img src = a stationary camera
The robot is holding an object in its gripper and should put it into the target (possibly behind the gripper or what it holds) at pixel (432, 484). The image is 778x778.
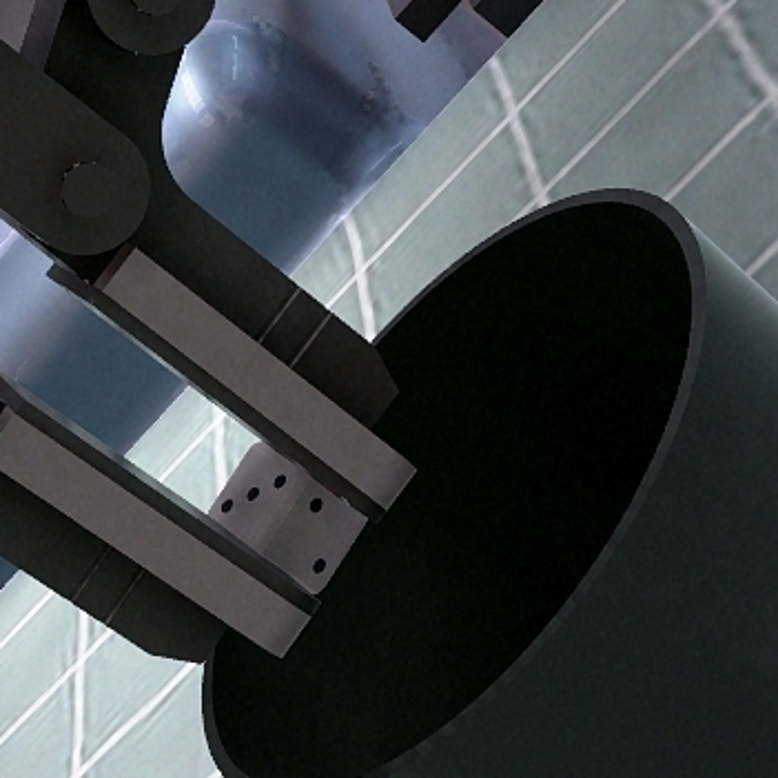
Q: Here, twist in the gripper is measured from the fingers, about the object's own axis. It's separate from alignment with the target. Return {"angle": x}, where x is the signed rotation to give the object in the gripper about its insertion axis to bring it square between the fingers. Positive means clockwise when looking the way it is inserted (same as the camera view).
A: {"angle": 4}
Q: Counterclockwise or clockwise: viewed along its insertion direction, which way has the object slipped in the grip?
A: It has slipped counterclockwise in the grip.
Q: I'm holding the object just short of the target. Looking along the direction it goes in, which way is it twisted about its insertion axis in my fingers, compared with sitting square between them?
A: Counterclockwise
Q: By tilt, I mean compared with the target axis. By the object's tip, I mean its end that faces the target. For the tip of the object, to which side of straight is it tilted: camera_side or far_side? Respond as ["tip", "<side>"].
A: ["tip", "far_side"]
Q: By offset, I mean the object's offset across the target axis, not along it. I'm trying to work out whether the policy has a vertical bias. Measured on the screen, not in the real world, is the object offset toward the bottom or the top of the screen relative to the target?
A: Bottom
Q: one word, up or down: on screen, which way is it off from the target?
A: down
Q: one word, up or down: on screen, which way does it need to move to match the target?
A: up
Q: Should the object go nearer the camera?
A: Yes
